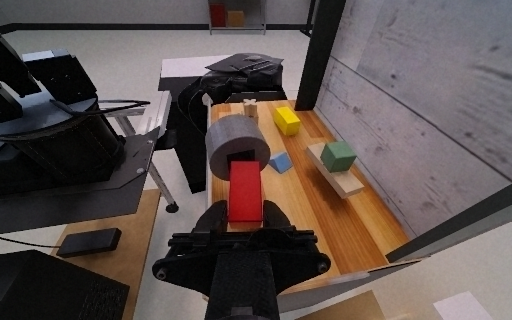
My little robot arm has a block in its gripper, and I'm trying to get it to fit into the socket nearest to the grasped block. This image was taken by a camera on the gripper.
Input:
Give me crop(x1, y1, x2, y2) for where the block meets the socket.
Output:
crop(200, 120, 320, 240)
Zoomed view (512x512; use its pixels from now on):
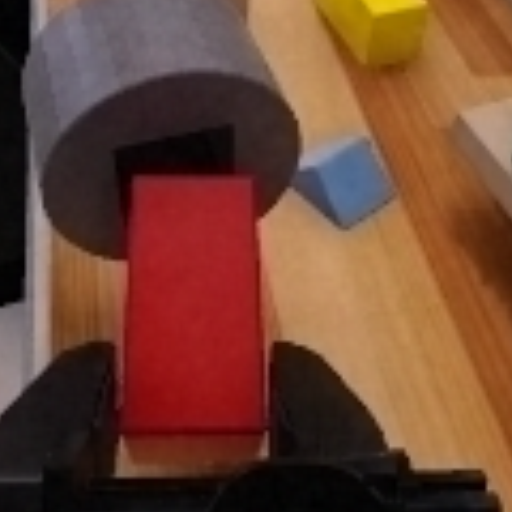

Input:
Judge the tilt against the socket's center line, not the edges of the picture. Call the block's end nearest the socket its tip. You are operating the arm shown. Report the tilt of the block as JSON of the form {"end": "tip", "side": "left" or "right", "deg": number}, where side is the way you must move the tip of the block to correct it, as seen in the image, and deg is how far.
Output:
{"end": "tip", "side": "left", "deg": 17}

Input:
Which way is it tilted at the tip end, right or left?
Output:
right

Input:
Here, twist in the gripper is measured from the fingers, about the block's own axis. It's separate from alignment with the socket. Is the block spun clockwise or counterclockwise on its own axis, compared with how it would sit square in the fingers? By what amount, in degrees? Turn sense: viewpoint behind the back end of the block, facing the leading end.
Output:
0°

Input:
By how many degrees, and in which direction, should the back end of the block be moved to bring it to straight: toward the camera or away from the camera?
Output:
9°, toward the camera

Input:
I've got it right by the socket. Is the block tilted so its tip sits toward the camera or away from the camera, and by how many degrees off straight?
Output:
Tip toward the camera, 9°

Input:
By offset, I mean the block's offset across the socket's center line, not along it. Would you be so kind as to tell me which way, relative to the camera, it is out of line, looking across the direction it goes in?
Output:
Away from the camera

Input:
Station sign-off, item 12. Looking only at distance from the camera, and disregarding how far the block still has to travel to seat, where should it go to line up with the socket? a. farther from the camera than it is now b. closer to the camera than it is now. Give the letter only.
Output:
b

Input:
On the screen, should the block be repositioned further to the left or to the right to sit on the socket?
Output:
It should be repositioned further to the left.

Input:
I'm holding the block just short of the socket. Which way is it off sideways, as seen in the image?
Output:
Right.

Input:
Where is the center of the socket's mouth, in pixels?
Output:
[177, 178]

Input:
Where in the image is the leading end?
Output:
[194, 204]

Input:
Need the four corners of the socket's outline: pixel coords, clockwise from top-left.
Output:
[112, 148], [233, 123], [233, 204], [125, 229]

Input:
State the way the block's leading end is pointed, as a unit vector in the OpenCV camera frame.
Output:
[-0.03, -0.85, 0.53]

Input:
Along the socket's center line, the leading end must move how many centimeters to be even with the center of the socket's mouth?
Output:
0.7 cm

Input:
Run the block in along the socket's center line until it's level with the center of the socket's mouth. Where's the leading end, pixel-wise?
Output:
[187, 185]

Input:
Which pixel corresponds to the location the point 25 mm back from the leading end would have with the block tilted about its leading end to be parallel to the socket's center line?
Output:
[222, 281]
